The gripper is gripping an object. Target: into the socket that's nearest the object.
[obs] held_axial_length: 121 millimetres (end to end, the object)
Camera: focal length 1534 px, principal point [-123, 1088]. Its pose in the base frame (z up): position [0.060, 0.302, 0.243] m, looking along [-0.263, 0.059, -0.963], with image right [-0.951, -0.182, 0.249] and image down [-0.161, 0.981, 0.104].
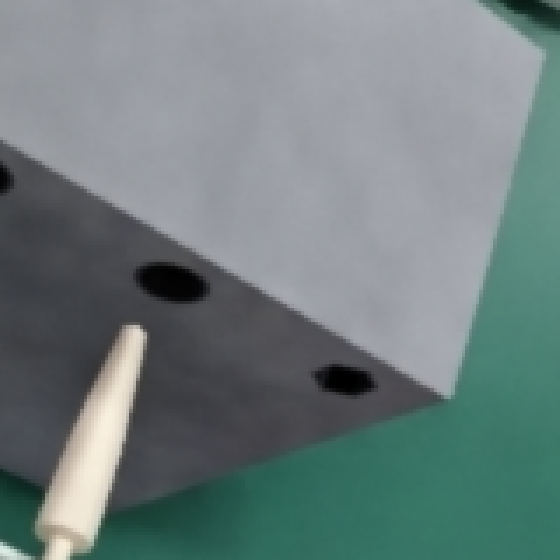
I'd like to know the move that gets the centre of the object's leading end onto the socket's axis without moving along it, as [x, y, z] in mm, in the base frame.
[-4.4, 0.3, -4.7]
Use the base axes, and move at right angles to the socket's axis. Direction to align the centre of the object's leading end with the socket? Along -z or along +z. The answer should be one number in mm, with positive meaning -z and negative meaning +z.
4.7
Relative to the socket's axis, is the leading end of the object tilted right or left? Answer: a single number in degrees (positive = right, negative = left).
4
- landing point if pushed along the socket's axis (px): [155, 251]
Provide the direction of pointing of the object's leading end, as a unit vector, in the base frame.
[-0.17, -0.98, -0.06]
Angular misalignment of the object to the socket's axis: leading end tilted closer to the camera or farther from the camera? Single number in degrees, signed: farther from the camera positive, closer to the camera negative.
5
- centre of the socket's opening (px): [172, 283]
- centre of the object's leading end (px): [134, 332]
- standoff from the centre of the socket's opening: 9.1 mm
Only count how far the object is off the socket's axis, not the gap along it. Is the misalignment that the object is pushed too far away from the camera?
No
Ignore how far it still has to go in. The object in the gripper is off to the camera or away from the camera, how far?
To the camera, 5.9 mm.
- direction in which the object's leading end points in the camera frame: [0.33, -0.94, 0.04]
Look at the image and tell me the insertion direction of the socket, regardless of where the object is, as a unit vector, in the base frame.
[-0.07, -1.00, 0.00]
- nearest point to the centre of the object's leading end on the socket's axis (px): [151, 361]
